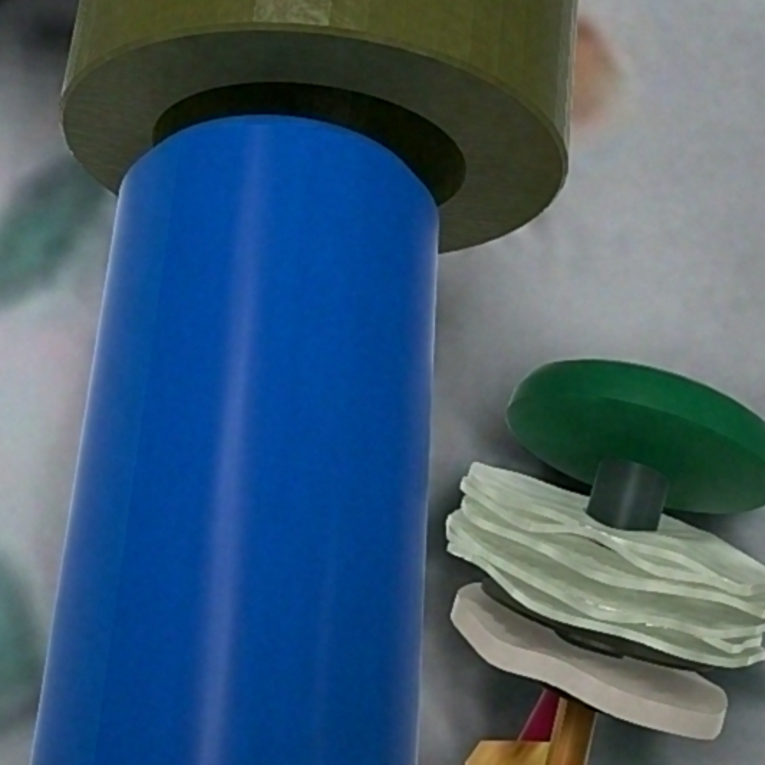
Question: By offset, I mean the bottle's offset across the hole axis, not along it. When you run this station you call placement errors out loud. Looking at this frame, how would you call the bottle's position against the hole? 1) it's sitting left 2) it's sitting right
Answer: 1
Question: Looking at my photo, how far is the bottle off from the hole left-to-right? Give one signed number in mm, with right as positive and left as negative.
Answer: -3 mm
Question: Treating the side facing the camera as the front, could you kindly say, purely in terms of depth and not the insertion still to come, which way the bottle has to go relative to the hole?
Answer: Toward the back
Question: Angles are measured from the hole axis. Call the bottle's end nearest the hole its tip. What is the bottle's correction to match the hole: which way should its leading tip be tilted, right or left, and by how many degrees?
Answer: Right, 2 degrees
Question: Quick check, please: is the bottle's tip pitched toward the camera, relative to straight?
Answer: No
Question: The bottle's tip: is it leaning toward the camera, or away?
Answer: away
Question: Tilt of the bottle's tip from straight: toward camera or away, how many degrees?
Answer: Away, 7°
